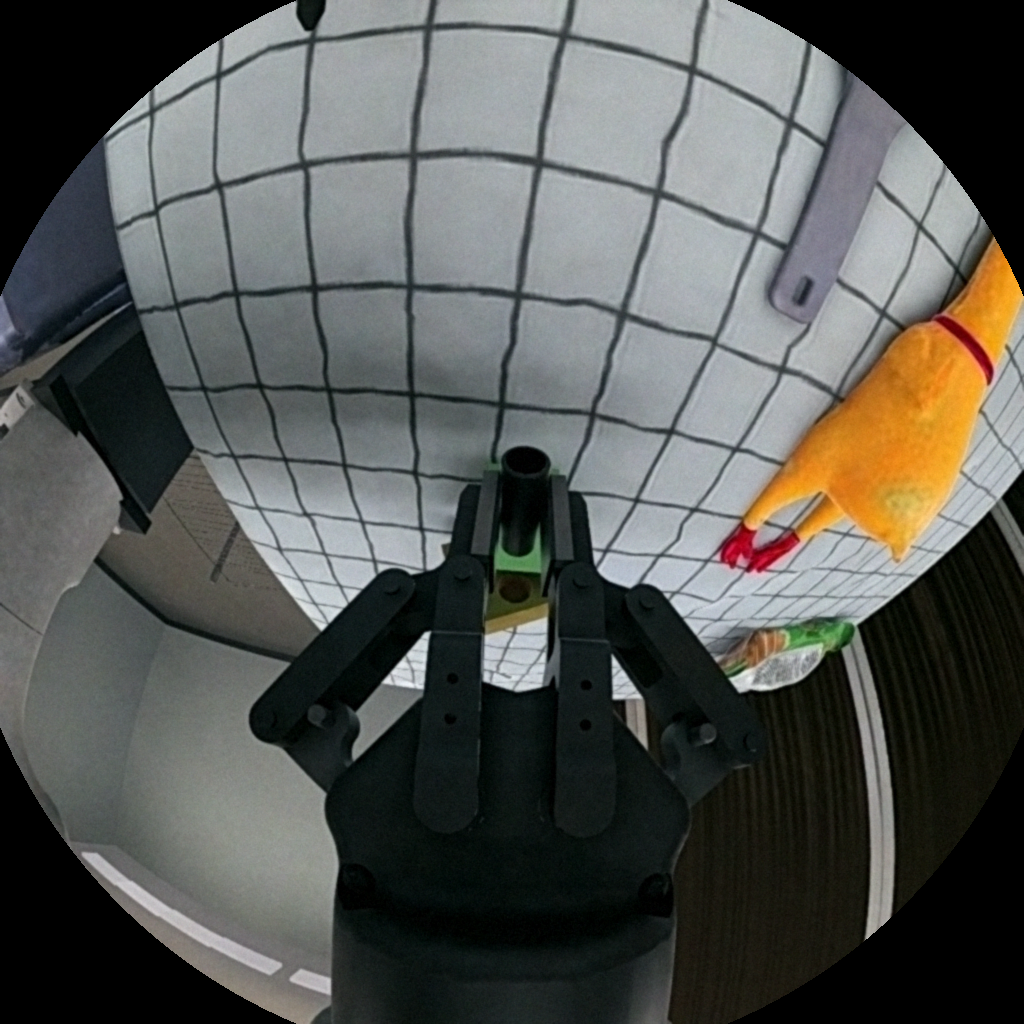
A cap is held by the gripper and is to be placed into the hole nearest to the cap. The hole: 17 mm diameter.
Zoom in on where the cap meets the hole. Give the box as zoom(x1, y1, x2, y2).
zoom(340, 430, 600, 690)
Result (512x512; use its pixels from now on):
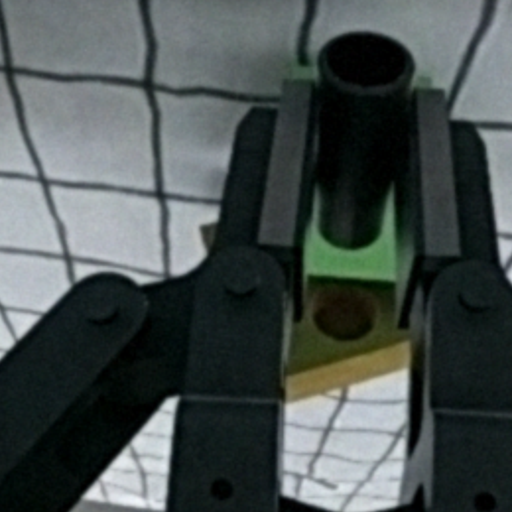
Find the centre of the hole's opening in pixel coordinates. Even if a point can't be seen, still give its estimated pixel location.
(344, 311)
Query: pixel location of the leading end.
(349, 224)
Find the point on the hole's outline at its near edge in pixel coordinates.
(340, 340)
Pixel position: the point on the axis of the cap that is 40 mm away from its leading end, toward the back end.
(364, 75)
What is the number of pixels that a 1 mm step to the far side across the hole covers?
3.4
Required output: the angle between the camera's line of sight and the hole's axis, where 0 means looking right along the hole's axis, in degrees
28.5°
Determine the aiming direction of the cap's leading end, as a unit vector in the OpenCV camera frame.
[-0.05, 0.67, 0.74]
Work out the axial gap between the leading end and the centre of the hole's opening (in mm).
45.0 mm
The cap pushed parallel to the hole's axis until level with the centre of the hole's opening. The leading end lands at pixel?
(336, 325)
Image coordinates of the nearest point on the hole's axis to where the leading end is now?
(358, 207)
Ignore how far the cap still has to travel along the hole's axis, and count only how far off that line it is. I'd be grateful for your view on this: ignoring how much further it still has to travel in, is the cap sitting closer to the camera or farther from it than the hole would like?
closer
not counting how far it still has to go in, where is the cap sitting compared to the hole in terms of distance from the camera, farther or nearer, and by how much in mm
nearer, 4.5 mm
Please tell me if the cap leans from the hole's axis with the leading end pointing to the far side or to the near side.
Near side
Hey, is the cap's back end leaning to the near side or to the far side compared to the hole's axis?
Far side
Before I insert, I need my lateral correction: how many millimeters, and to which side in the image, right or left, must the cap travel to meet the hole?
1.4 mm, right
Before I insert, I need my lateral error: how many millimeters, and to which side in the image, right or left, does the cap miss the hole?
1.4 mm, left
